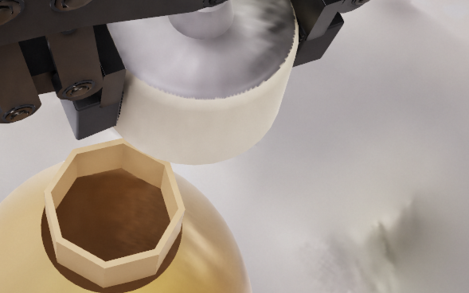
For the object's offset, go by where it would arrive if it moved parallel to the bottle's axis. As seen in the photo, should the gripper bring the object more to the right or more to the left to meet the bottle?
It should bring it more to the left.
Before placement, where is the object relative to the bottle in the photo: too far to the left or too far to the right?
It's too far to the right.
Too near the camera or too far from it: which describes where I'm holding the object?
Too far from it.
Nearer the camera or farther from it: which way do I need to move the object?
Nearer the camera.
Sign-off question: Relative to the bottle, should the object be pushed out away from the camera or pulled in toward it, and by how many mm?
In toward the camera, 12.7 mm
